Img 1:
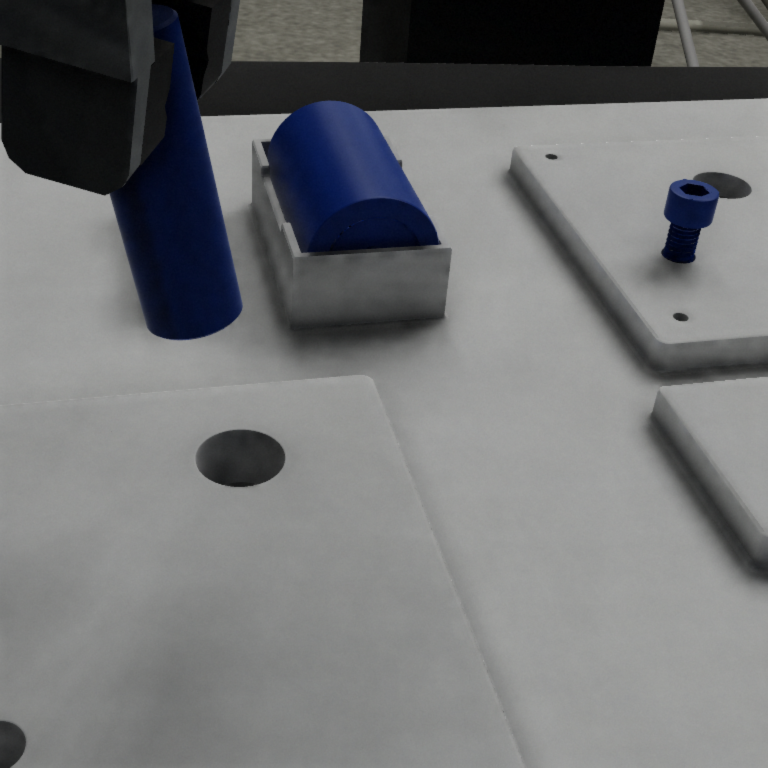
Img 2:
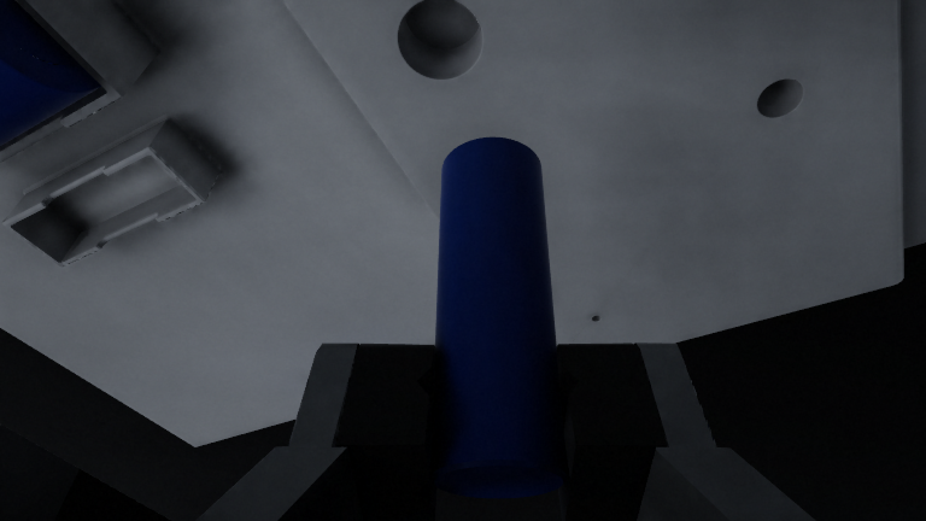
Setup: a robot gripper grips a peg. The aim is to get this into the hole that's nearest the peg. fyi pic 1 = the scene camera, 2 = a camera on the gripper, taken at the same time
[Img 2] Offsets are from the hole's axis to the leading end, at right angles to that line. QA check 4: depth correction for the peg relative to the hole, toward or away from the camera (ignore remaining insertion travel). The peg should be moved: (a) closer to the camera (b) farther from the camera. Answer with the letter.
a

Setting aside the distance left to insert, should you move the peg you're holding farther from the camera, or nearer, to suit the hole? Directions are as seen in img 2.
Nearer

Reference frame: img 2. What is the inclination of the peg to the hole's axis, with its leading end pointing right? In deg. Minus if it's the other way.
-1

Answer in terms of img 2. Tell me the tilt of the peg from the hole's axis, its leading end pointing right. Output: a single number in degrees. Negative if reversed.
-1

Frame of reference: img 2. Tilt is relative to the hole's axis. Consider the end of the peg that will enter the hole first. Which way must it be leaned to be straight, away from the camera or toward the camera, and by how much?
Away from the camera, 11°

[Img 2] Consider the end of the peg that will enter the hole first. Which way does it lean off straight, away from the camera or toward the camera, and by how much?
Toward the camera, 11°
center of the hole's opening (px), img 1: (240, 457)
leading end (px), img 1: (195, 315)
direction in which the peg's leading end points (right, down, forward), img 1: [0.13, 0.82, 0.55]
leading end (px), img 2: (491, 170)
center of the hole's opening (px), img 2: (440, 41)
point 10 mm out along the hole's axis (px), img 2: (437, 65)
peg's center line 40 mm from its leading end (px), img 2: (496, 409)
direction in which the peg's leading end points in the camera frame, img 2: [0.01, -0.83, 0.56]
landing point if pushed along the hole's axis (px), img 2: (489, 61)
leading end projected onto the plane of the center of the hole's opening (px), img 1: (200, 485)
